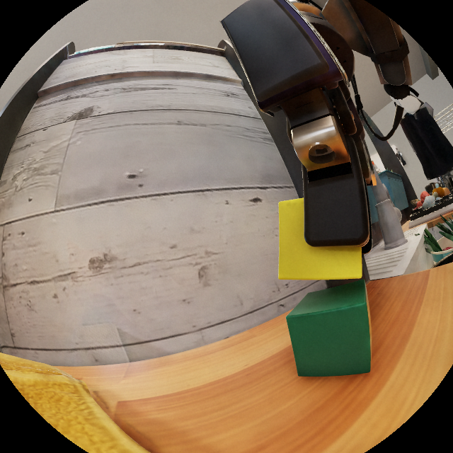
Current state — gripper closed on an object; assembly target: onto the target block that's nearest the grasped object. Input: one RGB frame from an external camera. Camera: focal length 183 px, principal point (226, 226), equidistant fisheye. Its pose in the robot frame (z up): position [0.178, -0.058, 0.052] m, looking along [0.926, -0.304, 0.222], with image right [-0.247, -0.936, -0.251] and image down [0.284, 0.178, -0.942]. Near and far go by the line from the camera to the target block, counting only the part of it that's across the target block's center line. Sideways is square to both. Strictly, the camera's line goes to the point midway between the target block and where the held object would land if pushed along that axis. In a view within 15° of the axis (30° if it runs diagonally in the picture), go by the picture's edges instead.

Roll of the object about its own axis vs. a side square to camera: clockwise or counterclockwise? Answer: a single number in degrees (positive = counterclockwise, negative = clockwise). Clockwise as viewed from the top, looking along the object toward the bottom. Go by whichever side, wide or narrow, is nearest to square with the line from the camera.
-6

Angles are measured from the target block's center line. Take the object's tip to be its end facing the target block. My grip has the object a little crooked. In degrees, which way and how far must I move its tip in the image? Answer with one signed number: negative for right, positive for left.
-15°

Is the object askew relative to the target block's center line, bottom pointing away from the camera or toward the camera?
Toward

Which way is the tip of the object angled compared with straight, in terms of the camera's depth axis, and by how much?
Toward the camera, 10°

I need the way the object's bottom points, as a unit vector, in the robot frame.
[0.06, 0.31, -0.95]

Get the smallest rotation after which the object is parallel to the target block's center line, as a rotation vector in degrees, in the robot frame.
[-18, 4, 0]

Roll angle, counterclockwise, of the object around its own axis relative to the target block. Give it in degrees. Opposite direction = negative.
6

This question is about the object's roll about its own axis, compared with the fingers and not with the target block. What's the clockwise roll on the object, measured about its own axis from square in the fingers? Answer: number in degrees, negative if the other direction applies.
-11

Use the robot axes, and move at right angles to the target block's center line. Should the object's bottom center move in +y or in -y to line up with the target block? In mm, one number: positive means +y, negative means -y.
-0.3

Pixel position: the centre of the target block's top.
(330, 296)

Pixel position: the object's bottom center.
(323, 278)

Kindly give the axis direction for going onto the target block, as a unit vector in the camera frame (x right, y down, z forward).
[0.25, 0.94, -0.22]

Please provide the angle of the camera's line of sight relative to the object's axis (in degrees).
89°

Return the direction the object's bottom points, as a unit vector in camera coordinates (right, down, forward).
[-0.06, 0.97, -0.25]
